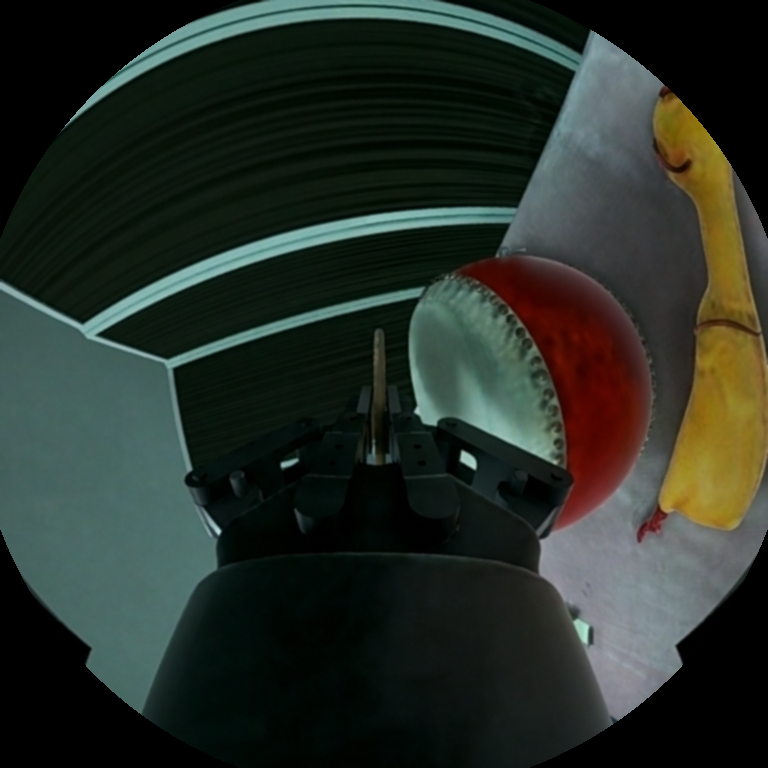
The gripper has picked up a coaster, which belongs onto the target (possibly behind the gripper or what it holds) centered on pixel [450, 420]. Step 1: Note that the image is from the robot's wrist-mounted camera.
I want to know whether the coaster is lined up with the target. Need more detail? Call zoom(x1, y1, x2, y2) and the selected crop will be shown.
zoom(220, 140, 670, 590)
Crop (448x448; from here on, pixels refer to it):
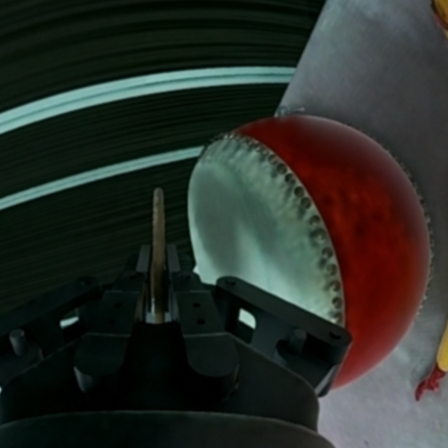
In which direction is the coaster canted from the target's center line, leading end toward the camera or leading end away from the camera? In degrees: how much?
4° toward
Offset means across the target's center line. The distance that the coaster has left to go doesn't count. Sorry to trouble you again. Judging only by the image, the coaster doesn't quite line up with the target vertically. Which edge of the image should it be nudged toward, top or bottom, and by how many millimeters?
Bottom, 2.3 mm
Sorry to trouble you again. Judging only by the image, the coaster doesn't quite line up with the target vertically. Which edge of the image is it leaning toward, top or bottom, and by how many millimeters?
Top, 2.3 mm
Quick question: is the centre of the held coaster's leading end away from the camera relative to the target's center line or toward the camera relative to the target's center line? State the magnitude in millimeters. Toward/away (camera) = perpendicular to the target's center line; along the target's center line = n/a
Unclear from this view: somewhere between 10.0 mm toward and 1.0 mm away. A closer look or another angle would help.
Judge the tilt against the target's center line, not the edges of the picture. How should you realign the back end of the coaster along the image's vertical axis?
Tilt it down
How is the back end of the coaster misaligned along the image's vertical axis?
Tilted up
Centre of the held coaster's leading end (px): x=162, y=296
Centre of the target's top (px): x=229, y=278
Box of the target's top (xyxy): [187, 157, 303, 391]
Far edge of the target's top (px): x=202, y=287
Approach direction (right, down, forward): [0.95, -0.27, 0.14]
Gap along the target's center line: 54.2 mm
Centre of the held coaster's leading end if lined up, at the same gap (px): x=163, y=300
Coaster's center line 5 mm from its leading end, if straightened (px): x=156, y=298
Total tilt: 17°
